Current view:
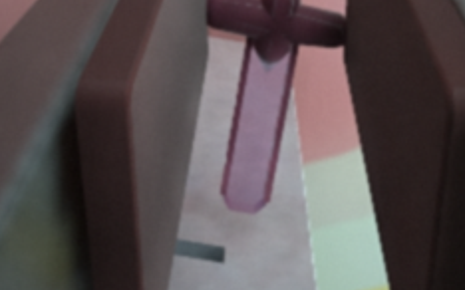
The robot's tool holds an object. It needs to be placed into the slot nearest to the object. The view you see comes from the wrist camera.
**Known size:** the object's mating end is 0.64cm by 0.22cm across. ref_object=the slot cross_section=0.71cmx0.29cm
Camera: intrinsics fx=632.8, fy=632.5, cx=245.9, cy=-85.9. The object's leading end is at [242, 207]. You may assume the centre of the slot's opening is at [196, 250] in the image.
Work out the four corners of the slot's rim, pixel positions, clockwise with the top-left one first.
[170, 237], [225, 247], [224, 263], [166, 253]
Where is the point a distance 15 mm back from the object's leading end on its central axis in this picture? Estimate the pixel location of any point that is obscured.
[261, 100]
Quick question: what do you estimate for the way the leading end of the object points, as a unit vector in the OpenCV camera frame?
[-0.16, 0.97, 0.16]
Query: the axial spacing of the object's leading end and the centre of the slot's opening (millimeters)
4.5 mm
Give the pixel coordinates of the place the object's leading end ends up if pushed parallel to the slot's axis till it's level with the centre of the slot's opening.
[236, 238]
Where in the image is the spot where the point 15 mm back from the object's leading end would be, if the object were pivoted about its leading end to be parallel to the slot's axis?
[262, 100]
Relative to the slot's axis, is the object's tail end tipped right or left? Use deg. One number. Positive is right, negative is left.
-0.5
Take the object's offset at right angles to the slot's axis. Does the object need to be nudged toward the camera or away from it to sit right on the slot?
Toward it
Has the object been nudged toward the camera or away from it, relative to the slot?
Away from it
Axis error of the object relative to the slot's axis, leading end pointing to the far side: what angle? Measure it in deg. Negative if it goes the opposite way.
+0.2
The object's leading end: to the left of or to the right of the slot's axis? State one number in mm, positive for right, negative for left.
+4.7
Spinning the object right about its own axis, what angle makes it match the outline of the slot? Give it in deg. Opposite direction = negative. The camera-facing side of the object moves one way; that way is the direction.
-0.2
